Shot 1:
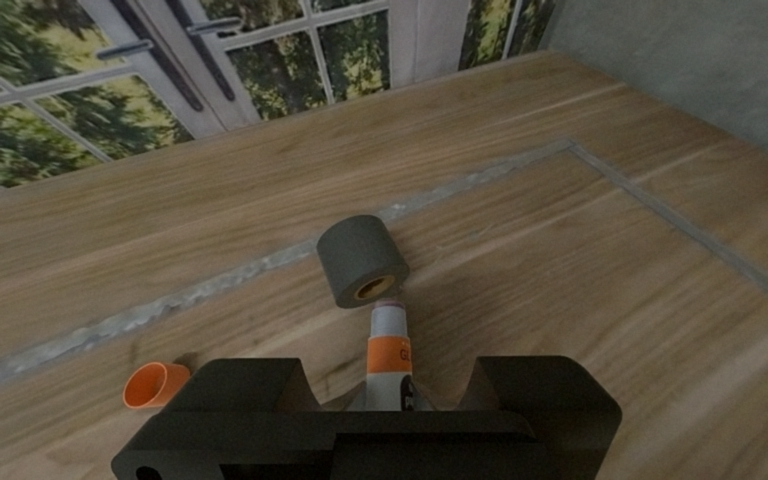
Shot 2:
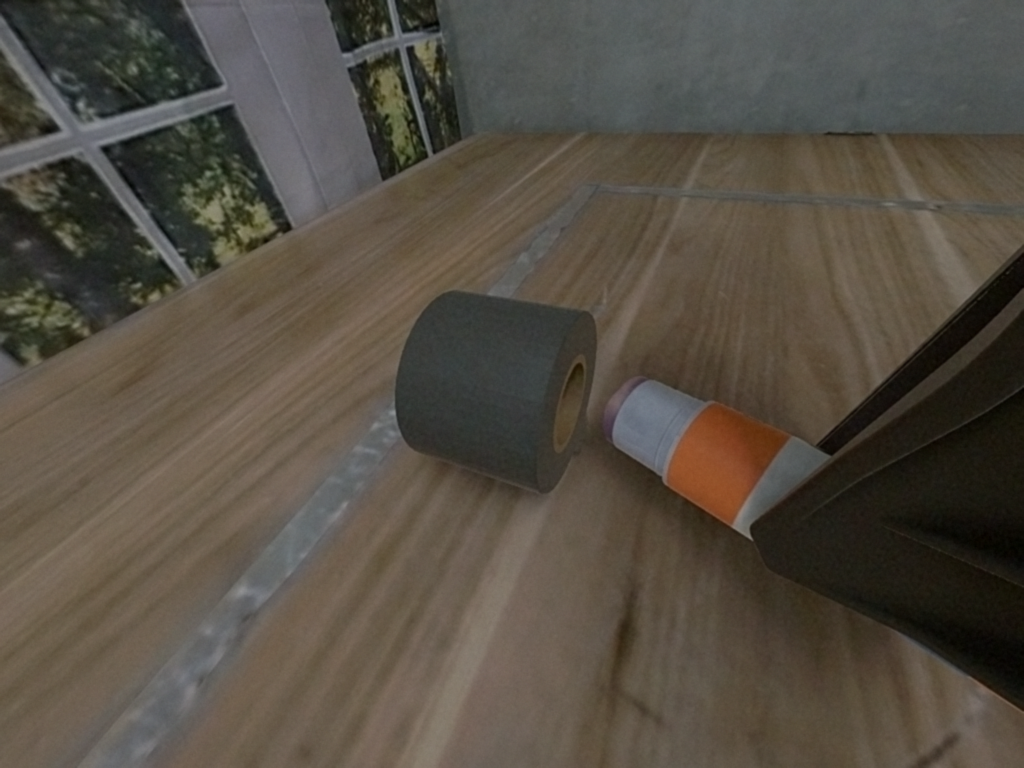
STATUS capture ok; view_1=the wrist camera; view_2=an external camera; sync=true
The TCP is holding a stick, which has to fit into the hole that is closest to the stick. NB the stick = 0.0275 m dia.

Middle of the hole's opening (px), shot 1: (374, 288)

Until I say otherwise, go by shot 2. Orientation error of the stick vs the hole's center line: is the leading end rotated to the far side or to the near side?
Far side

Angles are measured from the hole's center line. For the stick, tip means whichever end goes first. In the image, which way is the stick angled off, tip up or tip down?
Tip up

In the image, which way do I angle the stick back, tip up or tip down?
Tip down
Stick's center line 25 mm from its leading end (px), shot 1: (388, 341)
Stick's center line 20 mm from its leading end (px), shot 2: (677, 436)
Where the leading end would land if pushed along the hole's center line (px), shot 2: (574, 395)

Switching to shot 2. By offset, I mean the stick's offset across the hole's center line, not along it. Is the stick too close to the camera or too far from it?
Too far

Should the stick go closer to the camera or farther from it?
Closer
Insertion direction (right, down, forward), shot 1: [-0.43, -0.76, 0.49]
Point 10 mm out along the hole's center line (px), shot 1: (380, 299)
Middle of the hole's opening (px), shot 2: (571, 404)
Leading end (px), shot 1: (388, 304)
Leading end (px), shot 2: (622, 407)
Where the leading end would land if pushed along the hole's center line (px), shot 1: (379, 285)
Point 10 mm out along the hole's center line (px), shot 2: (600, 411)
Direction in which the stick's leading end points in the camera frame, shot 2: [-0.63, -0.40, 0.66]
